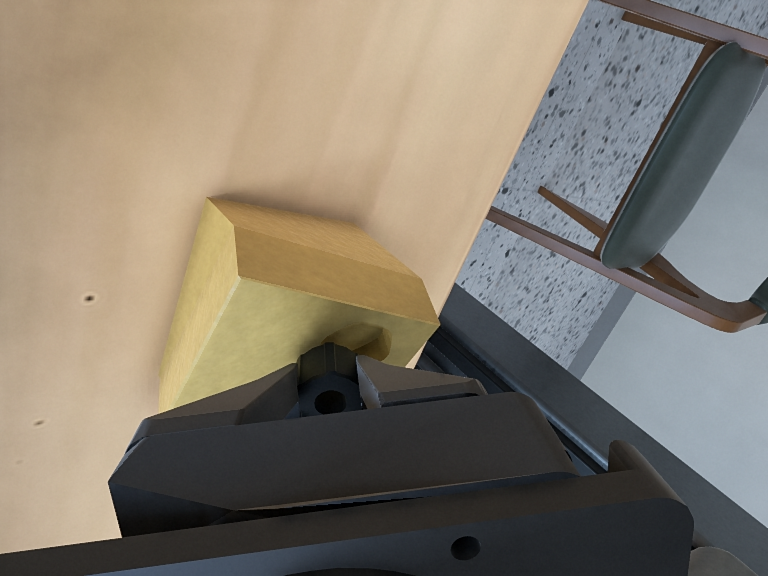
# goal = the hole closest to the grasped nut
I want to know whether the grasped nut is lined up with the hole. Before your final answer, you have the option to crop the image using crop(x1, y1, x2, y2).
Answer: crop(230, 210, 430, 410)
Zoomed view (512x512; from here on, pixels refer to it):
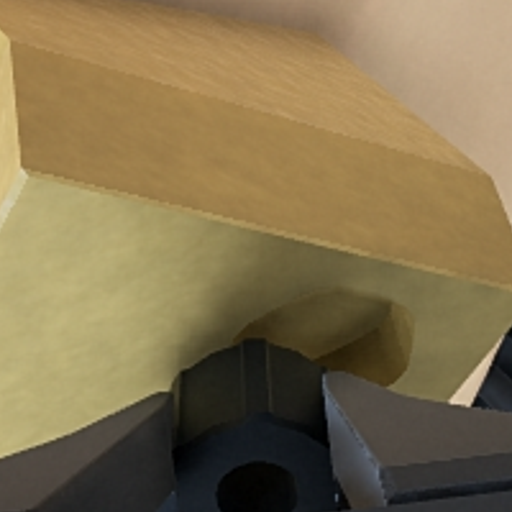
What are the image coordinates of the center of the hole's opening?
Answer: (322, 355)
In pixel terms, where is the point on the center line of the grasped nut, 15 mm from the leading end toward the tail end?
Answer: (257, 489)
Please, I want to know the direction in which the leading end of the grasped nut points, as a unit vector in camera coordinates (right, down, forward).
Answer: [-0.11, -0.49, 0.86]
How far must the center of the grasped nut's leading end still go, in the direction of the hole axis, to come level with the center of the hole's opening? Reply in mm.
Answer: 4.6 mm
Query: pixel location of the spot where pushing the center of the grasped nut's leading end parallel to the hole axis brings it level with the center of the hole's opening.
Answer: (247, 377)
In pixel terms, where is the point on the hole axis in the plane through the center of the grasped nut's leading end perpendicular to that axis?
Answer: (330, 384)
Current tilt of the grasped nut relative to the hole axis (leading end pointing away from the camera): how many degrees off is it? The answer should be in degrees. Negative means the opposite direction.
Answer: 16.0
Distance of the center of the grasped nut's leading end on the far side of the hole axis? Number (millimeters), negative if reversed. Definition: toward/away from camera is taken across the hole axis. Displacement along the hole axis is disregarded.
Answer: 0.7
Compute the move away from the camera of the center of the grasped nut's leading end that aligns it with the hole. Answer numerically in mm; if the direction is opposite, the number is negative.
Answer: -0.7
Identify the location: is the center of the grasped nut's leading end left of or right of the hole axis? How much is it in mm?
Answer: left, 9.5 mm
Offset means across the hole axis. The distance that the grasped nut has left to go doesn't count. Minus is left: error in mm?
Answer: -9.5 mm
